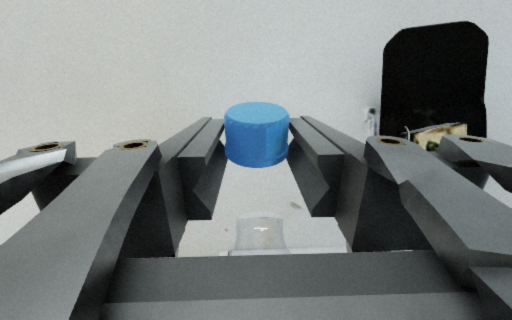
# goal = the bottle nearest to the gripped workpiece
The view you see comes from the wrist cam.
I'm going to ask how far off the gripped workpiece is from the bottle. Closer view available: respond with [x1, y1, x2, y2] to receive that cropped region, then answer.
[150, 90, 320, 260]
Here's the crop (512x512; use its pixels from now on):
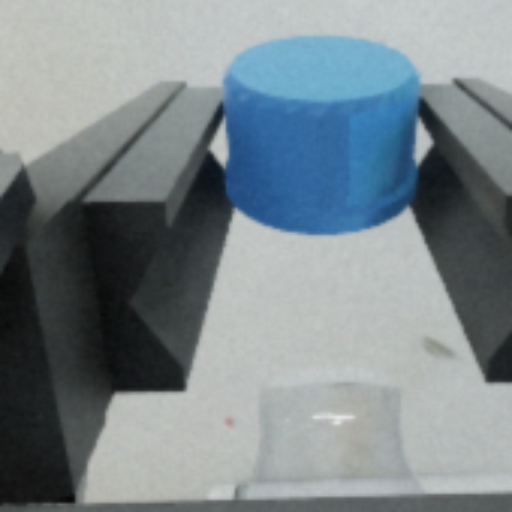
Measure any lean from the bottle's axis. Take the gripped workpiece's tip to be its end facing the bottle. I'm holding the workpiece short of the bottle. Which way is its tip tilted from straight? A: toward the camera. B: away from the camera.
B
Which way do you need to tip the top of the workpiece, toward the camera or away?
away
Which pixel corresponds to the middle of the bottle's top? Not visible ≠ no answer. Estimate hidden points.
(329, 391)
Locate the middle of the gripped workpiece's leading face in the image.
(321, 180)
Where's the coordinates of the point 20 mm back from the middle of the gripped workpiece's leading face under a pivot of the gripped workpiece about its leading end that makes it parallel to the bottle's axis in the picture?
(316, 62)
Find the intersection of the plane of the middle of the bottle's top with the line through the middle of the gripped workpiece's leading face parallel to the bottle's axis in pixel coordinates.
(329, 394)
